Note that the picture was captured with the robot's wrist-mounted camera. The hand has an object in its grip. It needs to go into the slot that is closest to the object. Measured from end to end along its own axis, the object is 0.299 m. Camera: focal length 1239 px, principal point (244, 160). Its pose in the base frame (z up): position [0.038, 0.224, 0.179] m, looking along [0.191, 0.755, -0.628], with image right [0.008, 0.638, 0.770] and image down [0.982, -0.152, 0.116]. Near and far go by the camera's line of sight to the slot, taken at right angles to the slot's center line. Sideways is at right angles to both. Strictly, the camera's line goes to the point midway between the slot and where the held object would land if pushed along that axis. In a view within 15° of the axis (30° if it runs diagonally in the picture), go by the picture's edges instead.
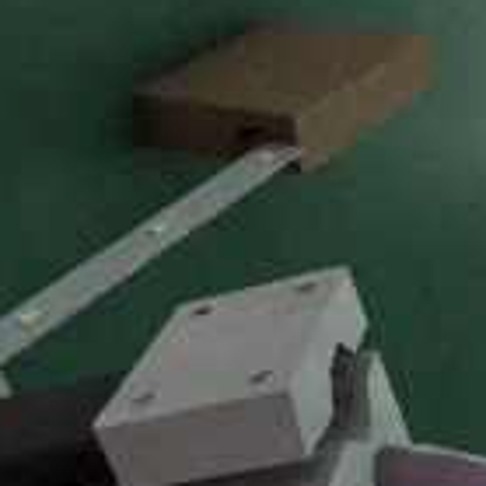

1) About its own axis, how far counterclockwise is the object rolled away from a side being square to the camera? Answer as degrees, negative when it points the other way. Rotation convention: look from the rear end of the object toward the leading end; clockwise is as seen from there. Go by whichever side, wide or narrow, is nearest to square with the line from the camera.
-32

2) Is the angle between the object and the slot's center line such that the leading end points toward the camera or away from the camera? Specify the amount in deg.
0 degrees
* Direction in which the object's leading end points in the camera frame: [0.62, -0.38, 0.68]
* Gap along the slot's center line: 0.2 mm
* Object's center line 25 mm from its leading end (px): (207, 194)
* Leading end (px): (284, 147)

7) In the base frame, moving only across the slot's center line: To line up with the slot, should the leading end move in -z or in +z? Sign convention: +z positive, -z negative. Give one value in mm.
-7.1

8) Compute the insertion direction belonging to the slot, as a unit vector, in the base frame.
[-0.24, 0.97, 0.00]

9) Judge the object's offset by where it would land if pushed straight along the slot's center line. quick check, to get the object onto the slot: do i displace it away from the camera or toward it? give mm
away from the camera, 5.4 mm

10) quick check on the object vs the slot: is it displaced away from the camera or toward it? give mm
toward the camera, 5.4 mm
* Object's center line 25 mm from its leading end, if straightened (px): (208, 195)
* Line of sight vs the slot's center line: 46 degrees

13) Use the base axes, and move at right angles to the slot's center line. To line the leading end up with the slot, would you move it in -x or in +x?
-x

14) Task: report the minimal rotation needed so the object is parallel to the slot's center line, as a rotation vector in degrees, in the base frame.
[0, 0, 0]

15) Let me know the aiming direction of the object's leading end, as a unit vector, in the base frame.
[-0.24, 0.97, 0.01]
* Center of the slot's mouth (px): (258, 136)
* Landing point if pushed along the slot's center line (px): (285, 147)
